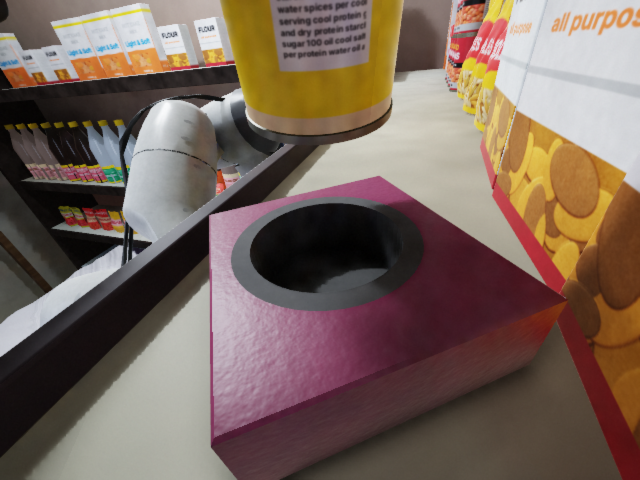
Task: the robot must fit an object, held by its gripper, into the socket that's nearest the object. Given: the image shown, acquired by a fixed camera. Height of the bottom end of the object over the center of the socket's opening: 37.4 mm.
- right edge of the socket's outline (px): (400, 231)
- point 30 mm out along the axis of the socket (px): (316, 155)
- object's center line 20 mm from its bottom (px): (314, 45)

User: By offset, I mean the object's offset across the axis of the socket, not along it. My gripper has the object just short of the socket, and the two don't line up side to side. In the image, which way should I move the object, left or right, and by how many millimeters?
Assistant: Left, 2.1 mm
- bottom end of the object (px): (318, 109)

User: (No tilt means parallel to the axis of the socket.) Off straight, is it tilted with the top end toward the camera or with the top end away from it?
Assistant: Top toward
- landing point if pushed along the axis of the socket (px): (326, 200)
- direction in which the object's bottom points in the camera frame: [0.06, 0.67, 0.74]

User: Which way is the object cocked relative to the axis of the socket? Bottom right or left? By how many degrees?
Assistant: 2° left
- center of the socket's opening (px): (325, 238)

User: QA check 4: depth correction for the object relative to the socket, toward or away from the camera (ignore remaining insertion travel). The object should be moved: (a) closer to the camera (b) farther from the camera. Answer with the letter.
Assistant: a

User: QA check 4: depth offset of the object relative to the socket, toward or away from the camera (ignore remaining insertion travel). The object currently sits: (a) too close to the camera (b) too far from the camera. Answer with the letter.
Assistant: b
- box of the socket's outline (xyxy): [249, 203, 402, 293]
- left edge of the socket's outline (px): (250, 245)
